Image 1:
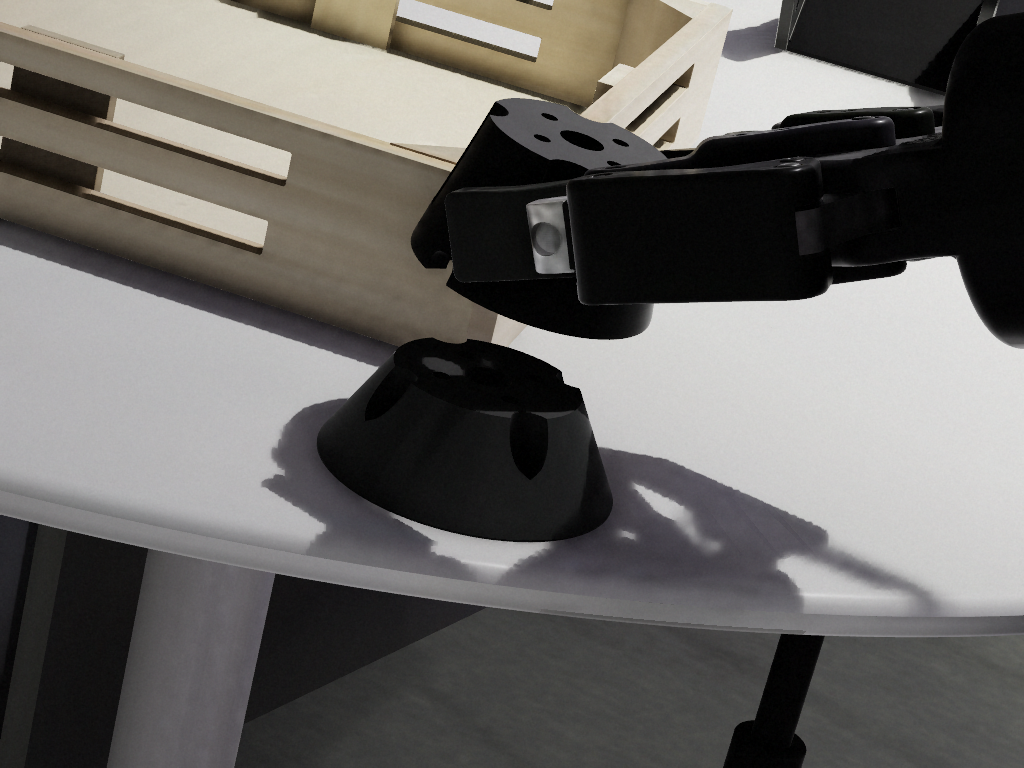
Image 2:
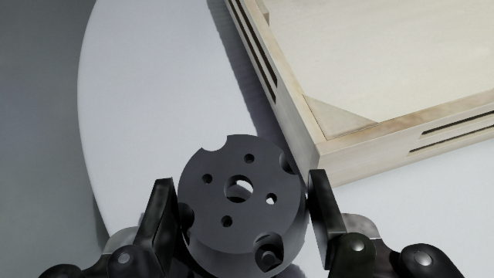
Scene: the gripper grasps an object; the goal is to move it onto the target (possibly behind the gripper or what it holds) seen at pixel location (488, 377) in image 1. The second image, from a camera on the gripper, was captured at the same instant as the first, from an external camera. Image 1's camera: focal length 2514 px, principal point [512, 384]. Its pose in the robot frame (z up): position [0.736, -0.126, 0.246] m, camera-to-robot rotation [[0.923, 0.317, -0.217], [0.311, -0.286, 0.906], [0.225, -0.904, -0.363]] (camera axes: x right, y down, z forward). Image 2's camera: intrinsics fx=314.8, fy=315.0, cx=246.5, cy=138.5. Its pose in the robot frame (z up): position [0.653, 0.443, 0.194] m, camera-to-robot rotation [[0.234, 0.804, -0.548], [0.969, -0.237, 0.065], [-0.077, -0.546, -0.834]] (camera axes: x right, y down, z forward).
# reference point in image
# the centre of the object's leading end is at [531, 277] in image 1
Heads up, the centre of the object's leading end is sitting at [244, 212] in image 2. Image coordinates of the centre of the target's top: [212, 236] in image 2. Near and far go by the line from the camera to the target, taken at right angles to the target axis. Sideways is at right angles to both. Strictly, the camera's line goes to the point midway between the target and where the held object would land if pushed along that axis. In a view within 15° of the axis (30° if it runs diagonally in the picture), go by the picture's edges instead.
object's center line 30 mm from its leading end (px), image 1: [571, 168]
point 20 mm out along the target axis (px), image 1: [506, 301]
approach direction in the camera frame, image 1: [-0.23, 0.90, 0.36]
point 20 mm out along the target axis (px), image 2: [205, 224]
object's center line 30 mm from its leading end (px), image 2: [239, 194]
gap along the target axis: 20.8 mm
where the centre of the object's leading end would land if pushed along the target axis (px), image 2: [247, 226]
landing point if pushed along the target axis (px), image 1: [512, 354]

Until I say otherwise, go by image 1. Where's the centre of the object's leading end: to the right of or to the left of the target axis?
right

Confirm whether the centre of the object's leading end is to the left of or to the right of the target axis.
right

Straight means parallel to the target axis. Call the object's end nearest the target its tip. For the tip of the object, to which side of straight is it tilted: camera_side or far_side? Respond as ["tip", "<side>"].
["tip", "far_side"]

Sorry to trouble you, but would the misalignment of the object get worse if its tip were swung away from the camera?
Yes

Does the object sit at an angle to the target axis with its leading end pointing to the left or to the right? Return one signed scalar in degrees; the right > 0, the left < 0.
-6

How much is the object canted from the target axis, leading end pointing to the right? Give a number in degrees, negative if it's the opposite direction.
-6

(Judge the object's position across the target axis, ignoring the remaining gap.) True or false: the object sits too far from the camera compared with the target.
True
